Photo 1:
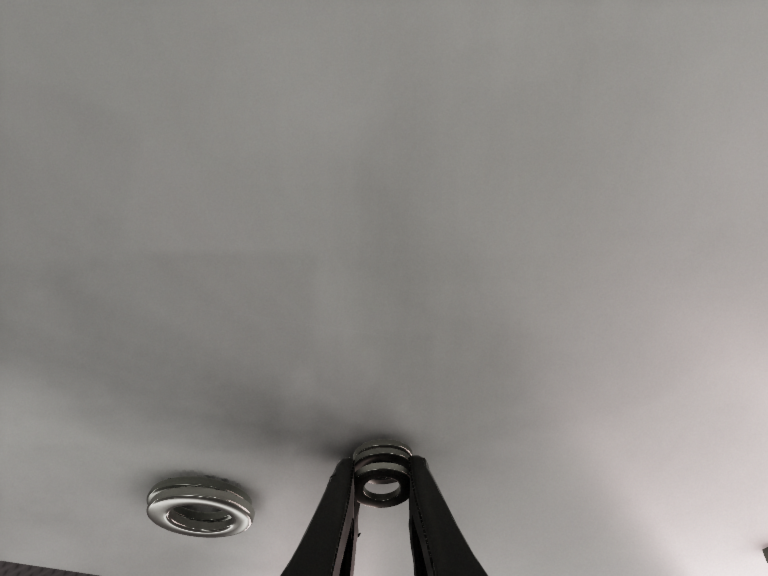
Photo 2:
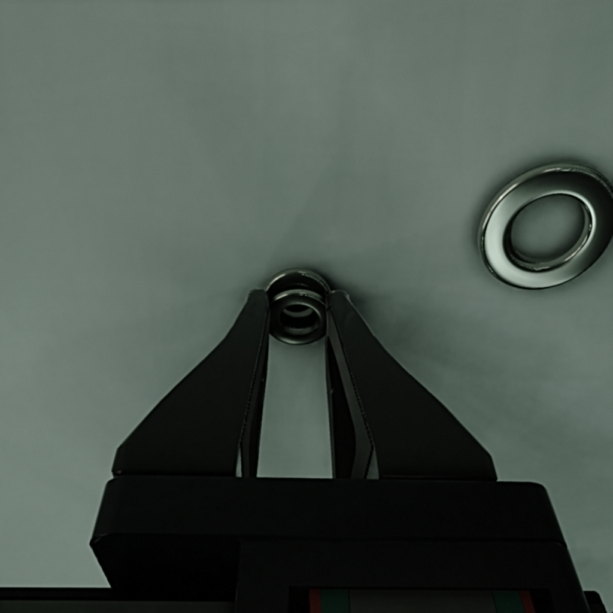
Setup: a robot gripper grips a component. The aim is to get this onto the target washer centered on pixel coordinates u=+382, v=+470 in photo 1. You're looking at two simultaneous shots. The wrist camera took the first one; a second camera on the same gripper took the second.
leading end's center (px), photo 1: [381, 482]
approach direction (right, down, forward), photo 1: [-0.03, -0.53, 0.85]
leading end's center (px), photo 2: [298, 316]
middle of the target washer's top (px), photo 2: [297, 301]
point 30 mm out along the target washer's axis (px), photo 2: [297, 368]
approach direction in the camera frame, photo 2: [-0.02, -0.55, 0.84]
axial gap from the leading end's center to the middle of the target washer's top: 4.4 mm
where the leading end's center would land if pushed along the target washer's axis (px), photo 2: [298, 307]
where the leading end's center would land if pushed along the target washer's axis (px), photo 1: [381, 467]
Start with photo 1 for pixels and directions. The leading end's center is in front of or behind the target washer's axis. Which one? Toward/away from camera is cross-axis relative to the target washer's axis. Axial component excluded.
in front
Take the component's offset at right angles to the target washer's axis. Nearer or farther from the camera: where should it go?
farther
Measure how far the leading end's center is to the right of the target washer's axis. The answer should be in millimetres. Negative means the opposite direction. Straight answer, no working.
-0.3
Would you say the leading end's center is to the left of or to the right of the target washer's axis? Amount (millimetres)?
left, 0.3 mm
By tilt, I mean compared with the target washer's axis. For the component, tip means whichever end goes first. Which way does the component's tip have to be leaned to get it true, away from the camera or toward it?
Toward
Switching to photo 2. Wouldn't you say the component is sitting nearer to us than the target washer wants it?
No
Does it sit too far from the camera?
Yes.
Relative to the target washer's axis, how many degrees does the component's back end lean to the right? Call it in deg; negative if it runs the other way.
0
